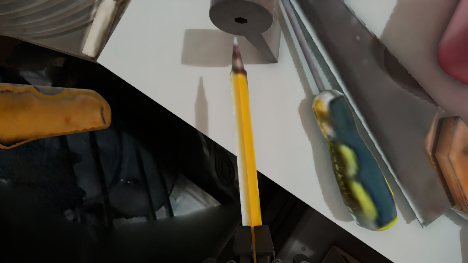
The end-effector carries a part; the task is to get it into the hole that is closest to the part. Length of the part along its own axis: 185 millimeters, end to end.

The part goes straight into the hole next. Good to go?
No. Tilt the part's tail end 10 deg to the left and 9 deg away from the viewer, pivoting on its leading end. Move the part 2.6 mm to the right. Then push it straight in.

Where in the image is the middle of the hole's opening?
[240, 20]

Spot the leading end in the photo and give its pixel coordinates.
[234, 37]

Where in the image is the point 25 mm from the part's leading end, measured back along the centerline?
[238, 75]

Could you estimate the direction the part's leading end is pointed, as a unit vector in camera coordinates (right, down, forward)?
[-0.08, -0.98, 0.17]

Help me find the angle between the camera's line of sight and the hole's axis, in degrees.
61 deg

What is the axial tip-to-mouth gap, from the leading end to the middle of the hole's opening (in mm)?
10.7 mm

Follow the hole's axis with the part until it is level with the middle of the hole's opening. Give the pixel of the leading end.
[236, 20]
